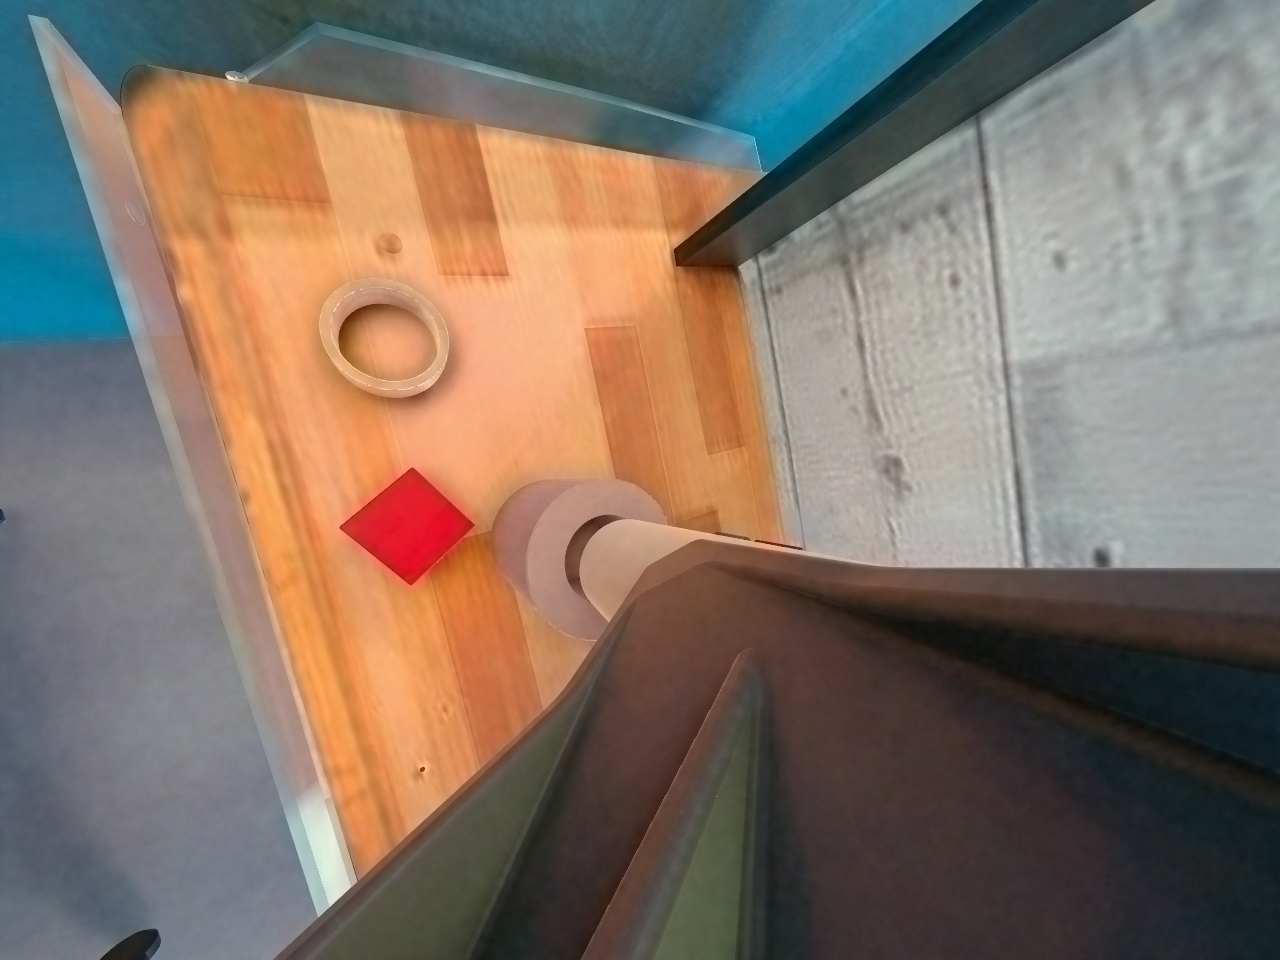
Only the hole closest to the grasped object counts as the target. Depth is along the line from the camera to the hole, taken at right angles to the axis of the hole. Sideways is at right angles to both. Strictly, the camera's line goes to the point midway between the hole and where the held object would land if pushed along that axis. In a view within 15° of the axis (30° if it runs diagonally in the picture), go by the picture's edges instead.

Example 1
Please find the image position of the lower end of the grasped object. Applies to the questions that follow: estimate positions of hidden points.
[626, 567]

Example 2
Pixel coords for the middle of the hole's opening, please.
[607, 559]

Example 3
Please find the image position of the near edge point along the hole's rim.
[568, 543]

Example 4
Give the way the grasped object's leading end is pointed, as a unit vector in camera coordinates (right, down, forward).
[-0.34, 0.03, 0.94]

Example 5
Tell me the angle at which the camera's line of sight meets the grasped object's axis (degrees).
20 degrees

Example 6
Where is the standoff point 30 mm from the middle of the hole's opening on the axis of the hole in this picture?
[654, 577]

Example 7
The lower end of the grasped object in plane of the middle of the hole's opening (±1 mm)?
no

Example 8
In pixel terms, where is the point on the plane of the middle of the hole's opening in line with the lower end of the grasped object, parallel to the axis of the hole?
[606, 559]

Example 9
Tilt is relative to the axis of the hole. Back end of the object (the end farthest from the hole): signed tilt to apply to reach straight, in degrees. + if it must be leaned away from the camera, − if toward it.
9°

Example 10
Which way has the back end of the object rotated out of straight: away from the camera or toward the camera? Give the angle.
Toward the camera, 9°

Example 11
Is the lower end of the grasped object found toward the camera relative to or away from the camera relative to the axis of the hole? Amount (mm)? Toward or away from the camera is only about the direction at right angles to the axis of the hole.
toward, 0.3 mm

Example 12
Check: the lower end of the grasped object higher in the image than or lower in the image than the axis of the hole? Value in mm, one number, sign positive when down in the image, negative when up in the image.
0.1

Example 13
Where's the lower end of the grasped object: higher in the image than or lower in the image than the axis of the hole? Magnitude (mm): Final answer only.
lower, 0.1 mm
